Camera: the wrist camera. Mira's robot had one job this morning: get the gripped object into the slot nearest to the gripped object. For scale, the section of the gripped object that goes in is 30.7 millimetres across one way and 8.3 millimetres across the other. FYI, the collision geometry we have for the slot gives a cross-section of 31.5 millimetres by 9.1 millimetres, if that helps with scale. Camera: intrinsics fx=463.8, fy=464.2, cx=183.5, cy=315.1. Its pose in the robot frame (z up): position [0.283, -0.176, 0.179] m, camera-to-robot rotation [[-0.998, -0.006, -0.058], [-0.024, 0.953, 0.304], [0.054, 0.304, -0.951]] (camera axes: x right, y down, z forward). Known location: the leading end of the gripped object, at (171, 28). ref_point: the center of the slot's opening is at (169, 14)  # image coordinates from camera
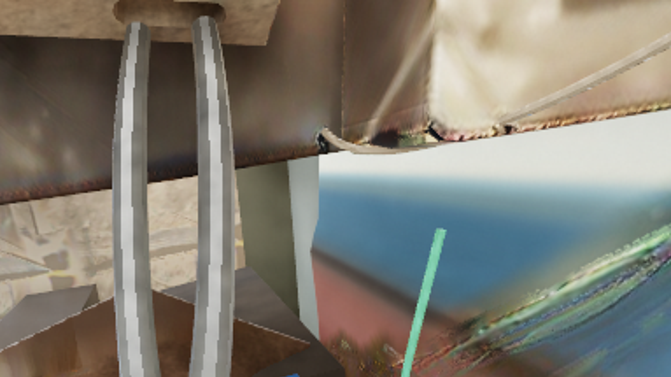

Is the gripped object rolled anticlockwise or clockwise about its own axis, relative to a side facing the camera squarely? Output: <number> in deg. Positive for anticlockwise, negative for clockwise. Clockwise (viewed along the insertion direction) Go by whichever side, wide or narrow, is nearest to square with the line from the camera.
5.9
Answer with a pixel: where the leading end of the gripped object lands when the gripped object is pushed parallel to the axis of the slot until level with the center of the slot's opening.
(171, 14)
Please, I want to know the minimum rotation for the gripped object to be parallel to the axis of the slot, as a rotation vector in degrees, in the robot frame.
[-3, 0, 0]
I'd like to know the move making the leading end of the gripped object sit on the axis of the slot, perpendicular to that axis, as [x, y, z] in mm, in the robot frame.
[0.3, 0.0, 0.1]
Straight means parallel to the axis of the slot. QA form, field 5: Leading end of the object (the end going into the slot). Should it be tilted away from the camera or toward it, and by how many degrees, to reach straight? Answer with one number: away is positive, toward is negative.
-3.2°
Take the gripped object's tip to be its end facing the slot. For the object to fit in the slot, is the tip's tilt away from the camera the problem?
Yes
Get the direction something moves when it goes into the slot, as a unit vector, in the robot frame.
[0.00, -0.90, -0.45]
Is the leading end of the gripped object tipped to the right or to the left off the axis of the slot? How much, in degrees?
Left, 0.5 degrees
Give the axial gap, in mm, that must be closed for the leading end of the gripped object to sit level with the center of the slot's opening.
4.3 mm
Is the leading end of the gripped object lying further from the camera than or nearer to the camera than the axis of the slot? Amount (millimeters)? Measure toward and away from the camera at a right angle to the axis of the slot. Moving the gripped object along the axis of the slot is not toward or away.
Further, 0.1 mm
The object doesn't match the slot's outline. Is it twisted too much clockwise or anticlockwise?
anticlockwise
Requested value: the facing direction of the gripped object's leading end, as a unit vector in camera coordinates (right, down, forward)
[-0.01, -0.98, 0.21]
